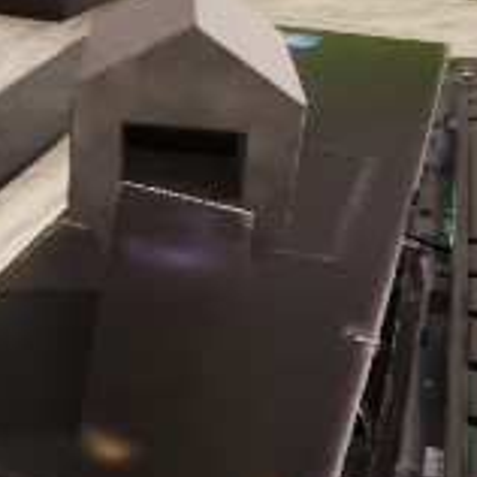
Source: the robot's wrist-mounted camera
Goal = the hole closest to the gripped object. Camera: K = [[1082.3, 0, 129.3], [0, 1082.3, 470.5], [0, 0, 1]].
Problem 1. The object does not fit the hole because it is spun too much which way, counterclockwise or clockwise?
clockwise
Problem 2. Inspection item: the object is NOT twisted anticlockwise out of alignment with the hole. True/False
True
